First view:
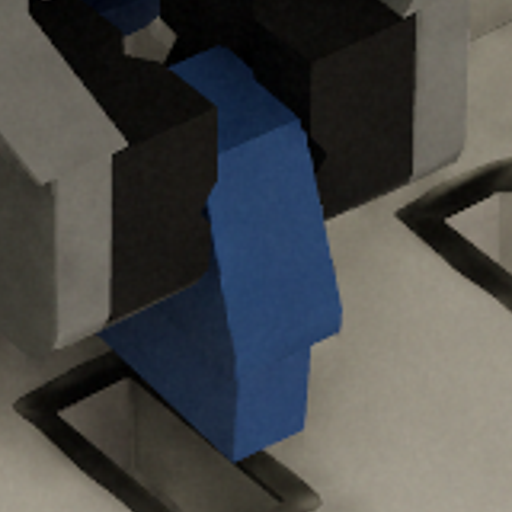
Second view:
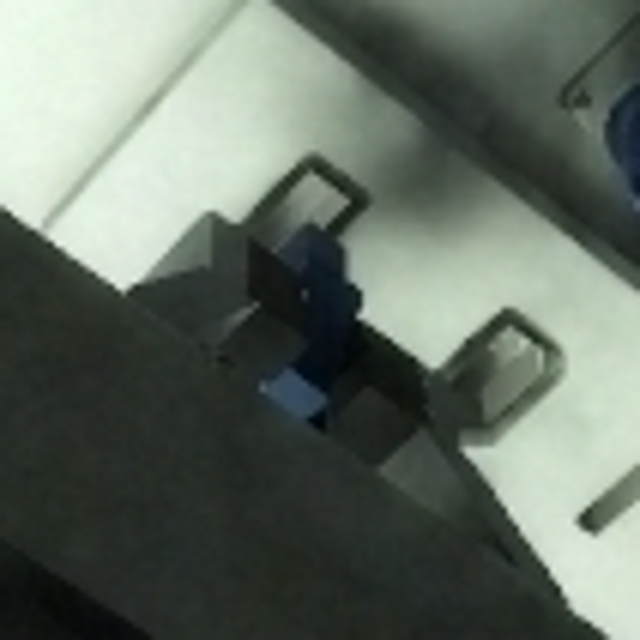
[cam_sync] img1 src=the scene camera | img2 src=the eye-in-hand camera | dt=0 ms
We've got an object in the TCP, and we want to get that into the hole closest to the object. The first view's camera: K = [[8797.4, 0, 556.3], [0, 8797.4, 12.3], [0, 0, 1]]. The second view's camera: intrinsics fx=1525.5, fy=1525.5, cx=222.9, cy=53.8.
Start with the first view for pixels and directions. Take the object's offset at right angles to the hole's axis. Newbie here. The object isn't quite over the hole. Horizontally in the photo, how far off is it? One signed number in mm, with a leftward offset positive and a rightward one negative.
-2 mm

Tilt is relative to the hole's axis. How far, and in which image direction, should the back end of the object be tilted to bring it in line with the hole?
3° to the left

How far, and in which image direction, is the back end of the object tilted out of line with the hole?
3° to the right

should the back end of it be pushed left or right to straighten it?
left

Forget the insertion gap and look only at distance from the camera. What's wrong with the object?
Too close to the camera.

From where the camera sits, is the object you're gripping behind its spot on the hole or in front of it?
In front

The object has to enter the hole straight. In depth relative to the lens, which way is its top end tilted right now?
Toward the lens
